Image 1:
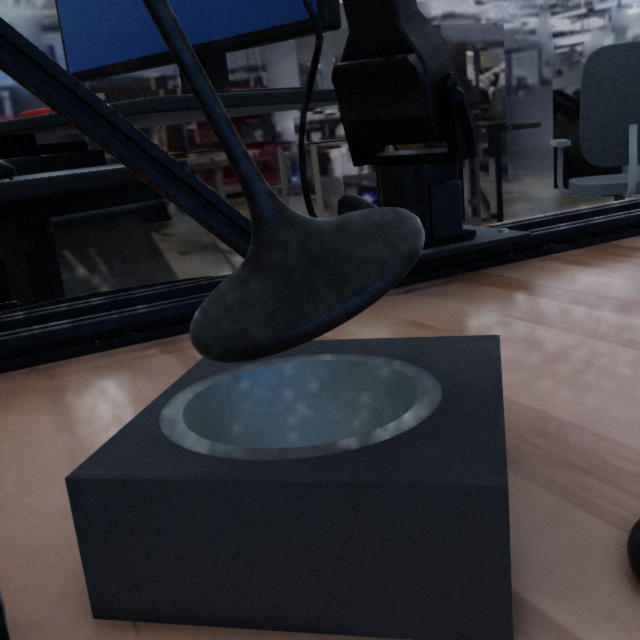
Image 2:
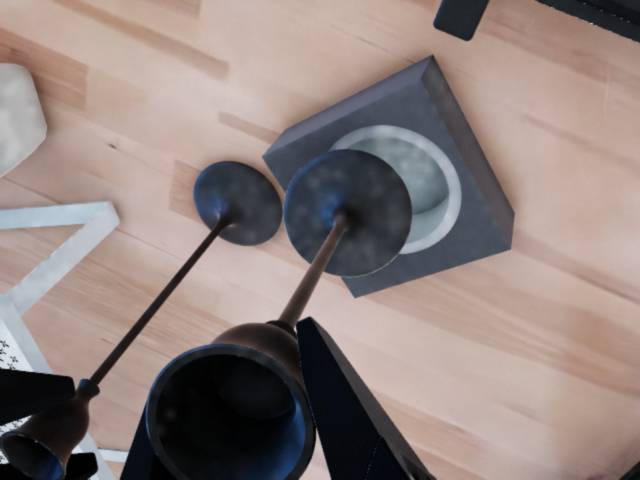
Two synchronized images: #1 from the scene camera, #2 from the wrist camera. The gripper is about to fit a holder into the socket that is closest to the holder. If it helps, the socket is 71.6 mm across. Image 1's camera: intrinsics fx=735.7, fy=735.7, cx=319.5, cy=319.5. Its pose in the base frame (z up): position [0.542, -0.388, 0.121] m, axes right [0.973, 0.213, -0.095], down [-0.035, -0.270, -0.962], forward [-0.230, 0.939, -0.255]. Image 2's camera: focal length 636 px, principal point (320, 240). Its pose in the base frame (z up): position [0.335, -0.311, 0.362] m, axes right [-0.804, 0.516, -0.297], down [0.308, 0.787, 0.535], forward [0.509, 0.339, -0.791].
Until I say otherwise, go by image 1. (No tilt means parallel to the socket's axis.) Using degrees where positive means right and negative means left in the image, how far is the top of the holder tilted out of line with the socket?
-21°
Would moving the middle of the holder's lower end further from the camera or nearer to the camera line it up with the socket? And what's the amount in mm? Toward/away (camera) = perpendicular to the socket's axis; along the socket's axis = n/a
Further, 14 mm
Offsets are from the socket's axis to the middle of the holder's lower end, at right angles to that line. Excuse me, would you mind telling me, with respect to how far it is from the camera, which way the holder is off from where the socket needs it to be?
Too near the camera
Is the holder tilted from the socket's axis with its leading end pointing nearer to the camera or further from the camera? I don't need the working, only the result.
Further
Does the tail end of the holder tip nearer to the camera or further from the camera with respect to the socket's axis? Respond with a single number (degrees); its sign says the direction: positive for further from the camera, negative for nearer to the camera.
-9
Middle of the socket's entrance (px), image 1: (300, 397)
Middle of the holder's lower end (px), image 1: (308, 287)
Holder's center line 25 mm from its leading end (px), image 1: (265, 207)
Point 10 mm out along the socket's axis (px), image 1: (297, 366)
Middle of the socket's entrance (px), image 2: (387, 193)
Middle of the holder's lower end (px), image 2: (347, 213)
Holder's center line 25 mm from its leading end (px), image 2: (342, 222)
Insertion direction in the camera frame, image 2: [0.30, -0.53, 0.79]
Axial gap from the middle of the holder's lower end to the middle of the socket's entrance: 37 mm
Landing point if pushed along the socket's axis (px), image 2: (364, 181)
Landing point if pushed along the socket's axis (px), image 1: (321, 413)
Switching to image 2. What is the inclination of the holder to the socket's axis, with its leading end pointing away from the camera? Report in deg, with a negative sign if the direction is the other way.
23
